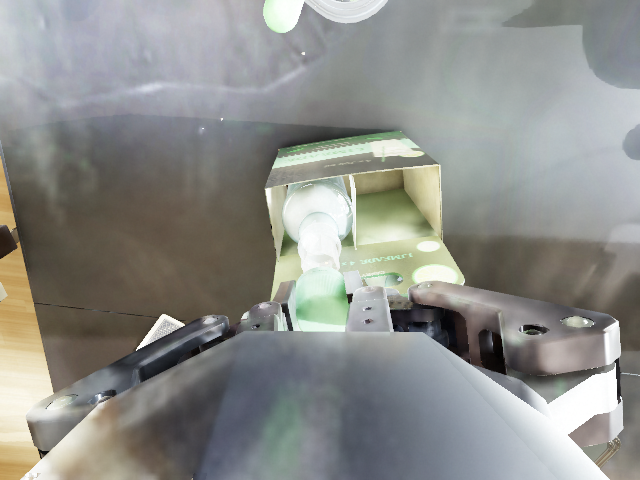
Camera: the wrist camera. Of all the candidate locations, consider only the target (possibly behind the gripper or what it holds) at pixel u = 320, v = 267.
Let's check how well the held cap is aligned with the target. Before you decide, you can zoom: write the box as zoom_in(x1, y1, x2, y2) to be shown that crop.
zoom_in(260, 220, 370, 330)
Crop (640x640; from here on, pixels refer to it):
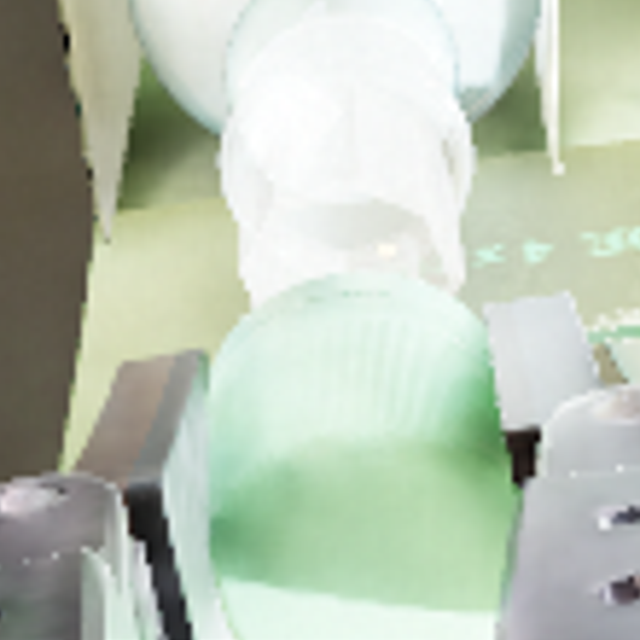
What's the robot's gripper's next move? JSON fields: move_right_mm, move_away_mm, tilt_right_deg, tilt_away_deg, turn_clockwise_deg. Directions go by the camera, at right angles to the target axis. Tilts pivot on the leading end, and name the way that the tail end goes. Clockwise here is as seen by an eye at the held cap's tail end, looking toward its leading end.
{"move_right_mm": 0.1, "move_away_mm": -0.1, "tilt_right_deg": -1, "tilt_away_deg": 0, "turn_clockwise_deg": 0}
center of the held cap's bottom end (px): [356, 396]
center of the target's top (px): [351, 274]
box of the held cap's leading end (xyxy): [208, 270, 504, 515]
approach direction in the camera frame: [-0.03, -0.46, 0.89]
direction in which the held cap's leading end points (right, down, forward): [-0.05, -0.46, 0.89]
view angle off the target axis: 32 degrees
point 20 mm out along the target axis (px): [358, 401]
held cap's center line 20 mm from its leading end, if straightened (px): [364, 551]
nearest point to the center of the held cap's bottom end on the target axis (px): [357, 395]
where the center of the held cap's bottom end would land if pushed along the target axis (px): [350, 275]
